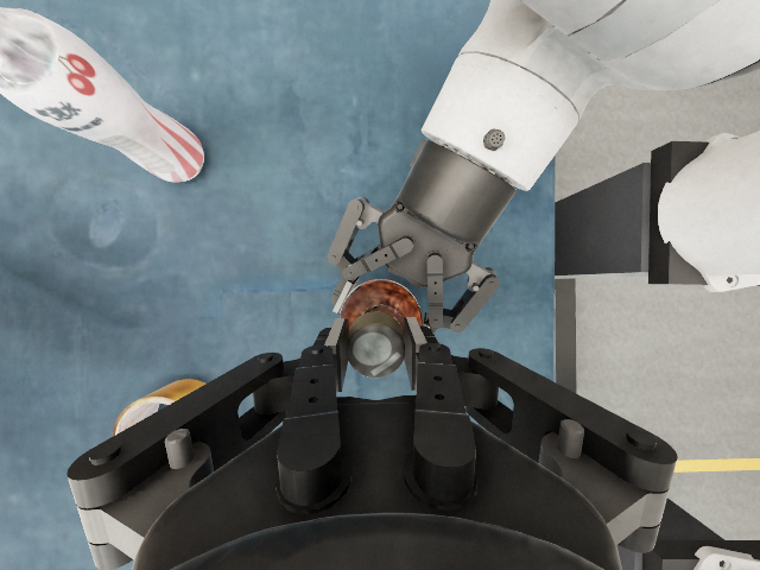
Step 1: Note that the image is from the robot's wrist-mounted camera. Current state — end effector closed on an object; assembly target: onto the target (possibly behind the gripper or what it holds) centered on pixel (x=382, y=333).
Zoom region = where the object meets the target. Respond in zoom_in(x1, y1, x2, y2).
zoom_in(330, 280, 450, 400)
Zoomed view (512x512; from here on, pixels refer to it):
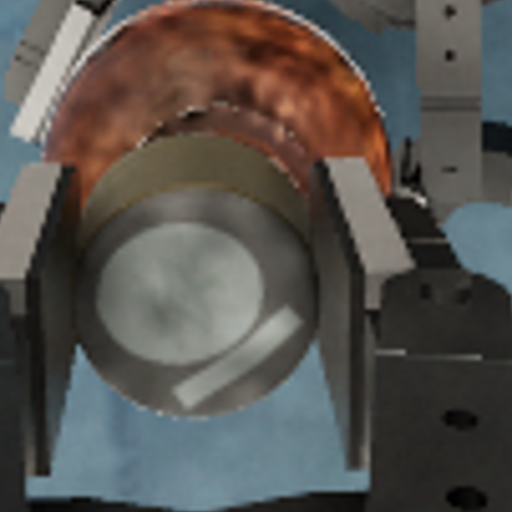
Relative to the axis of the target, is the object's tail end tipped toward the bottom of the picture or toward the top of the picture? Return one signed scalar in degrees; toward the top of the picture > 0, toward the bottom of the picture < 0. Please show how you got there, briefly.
Leading end at (194, 247)
10 mm back along its center line: (195, 278)
If it were straight, that would be at (195, 263)
The difference has a component of 15.9 px toward the bottom of the picture
At about 8.21 px/mm, that's 15.9 / 8.21 = 1.9 mm
Its tail end leans asin(1.9 / 10) = 11° that way, so its leading end points toward the top of the picture
=> -11
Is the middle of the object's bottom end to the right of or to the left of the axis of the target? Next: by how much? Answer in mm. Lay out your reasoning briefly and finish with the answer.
Leading end at (194, 247), target at (221, 228)
Gap along the axis ≈ 15.3 mm
Pushed straight on, it lands at (194, 226)
Its miss has a component of 27.2 px left
Scale that way ≈ 7.02 px/mm
Offset = 27.2 / 7.02 = 3.9 mm
=> Left, 3.9 mm
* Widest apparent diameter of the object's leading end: 237 px
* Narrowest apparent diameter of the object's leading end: 222 px
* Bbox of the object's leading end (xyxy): [76, 133, 312, 356]
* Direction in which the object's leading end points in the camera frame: [-0.03, -0.20, 0.98]
